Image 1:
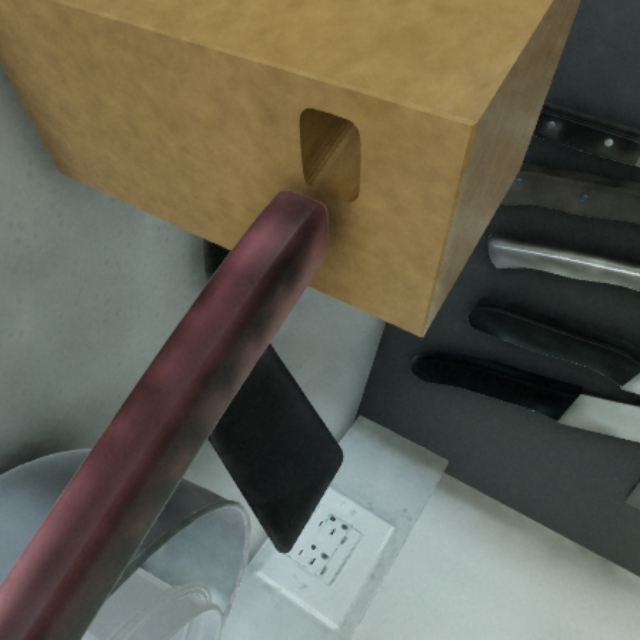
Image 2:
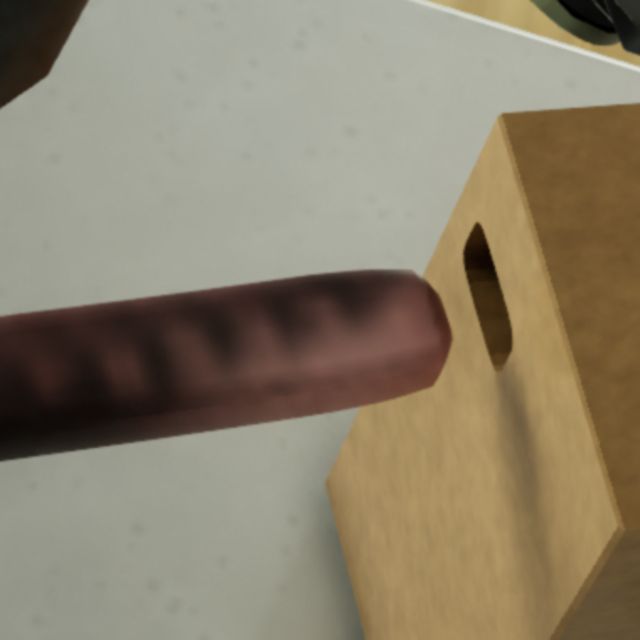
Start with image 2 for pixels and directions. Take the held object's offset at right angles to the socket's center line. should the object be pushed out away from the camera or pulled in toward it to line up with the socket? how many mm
pushed out away from the camera, 2.9 mm
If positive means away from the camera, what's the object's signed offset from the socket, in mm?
-2.9 mm
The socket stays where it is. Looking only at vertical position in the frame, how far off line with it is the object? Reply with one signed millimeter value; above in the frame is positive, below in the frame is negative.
-2.9 mm
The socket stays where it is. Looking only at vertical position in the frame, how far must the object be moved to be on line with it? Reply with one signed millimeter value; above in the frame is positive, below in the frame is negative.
+2.9 mm
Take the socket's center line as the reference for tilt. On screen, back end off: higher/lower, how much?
Lower, 4°
